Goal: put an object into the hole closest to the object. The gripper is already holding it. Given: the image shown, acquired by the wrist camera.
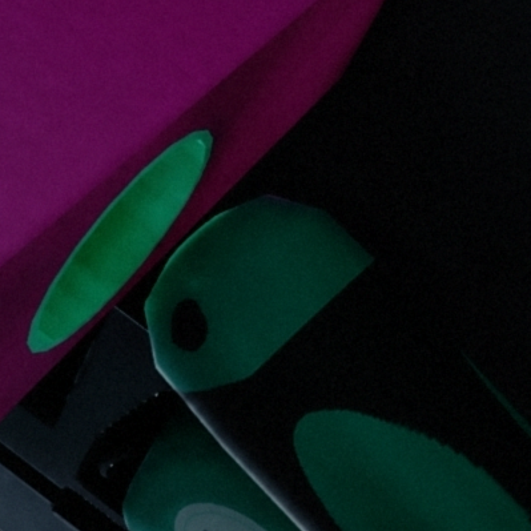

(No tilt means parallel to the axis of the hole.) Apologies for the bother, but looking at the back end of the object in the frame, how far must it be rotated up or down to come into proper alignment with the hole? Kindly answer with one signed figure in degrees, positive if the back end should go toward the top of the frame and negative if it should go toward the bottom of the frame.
+9.8°
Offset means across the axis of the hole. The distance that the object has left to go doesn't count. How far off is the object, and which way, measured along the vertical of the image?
5.1 mm toward the top
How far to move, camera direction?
2.2 mm toward the camera.
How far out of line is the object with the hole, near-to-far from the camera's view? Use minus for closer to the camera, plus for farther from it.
+2.2 mm
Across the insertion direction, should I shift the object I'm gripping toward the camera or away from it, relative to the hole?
I should shift it toward the camera.
